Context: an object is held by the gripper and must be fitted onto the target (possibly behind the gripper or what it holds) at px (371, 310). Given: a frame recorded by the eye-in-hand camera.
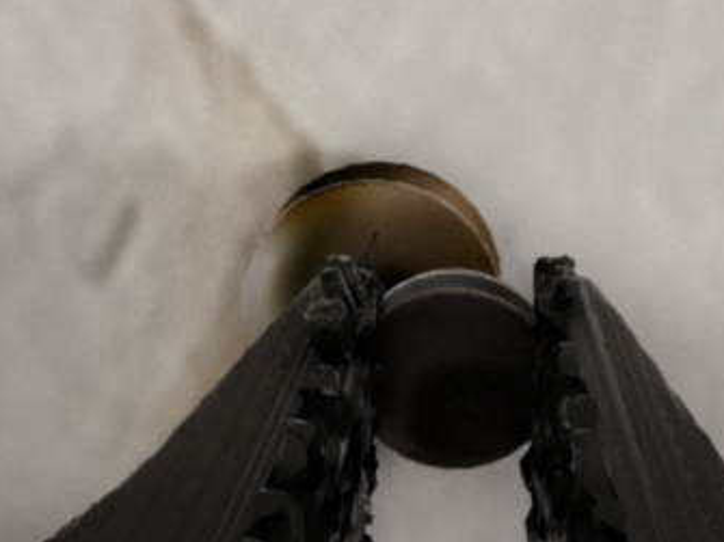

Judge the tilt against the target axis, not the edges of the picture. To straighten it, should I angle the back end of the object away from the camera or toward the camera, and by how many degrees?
Toward the camera, 10 degrees

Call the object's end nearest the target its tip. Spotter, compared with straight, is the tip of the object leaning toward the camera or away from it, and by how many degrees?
Toward the camera, 10°

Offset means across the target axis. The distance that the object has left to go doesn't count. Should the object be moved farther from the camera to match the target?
No

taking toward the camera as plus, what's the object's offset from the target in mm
-1.3 mm
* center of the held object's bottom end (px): [454, 356]
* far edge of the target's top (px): [352, 435]
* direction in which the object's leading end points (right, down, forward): [0.01, -0.28, 0.96]
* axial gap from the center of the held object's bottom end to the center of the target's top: 4.5 mm
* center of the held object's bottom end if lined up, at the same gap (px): [366, 328]
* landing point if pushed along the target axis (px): [455, 336]
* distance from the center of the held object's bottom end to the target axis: 7.9 mm
